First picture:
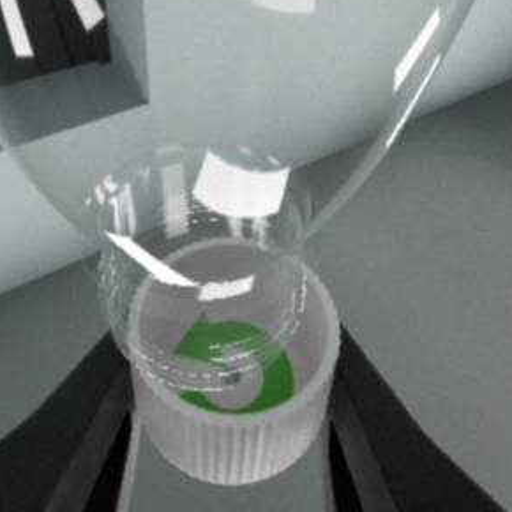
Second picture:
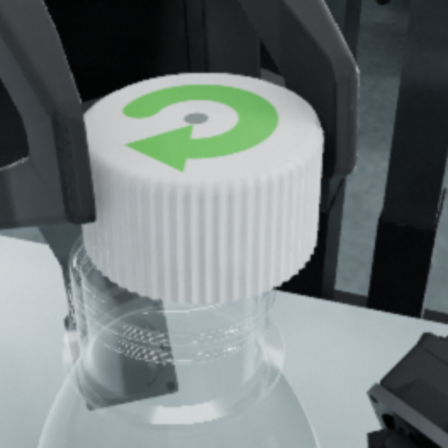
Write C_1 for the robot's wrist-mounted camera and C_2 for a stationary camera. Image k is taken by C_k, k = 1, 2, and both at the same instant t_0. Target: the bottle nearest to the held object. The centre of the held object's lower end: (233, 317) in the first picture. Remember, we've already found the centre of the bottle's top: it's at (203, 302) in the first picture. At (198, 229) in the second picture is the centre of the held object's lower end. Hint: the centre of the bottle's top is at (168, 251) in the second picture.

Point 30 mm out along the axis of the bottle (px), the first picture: (205, 417)
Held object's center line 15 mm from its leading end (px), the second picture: (196, 132)
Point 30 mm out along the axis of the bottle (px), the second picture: (160, 40)
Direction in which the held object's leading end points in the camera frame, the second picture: [0.08, 0.83, 0.55]
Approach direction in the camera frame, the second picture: [0.07, 0.84, 0.53]
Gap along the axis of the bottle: 2 mm
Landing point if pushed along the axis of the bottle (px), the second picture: (198, 241)
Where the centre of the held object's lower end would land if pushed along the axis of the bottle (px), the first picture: (233, 309)

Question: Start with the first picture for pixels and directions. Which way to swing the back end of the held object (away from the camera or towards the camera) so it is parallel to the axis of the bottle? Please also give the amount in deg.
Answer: Towards, 1°

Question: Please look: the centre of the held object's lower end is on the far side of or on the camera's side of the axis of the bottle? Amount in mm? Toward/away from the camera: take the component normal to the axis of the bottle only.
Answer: Camera's side, 1 mm

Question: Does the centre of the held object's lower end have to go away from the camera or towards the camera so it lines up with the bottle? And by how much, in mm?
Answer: Away, 1 mm

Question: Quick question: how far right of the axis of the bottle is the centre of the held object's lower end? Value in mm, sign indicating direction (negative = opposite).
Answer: 4

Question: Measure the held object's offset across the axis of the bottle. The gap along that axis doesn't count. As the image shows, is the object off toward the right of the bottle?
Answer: Yes
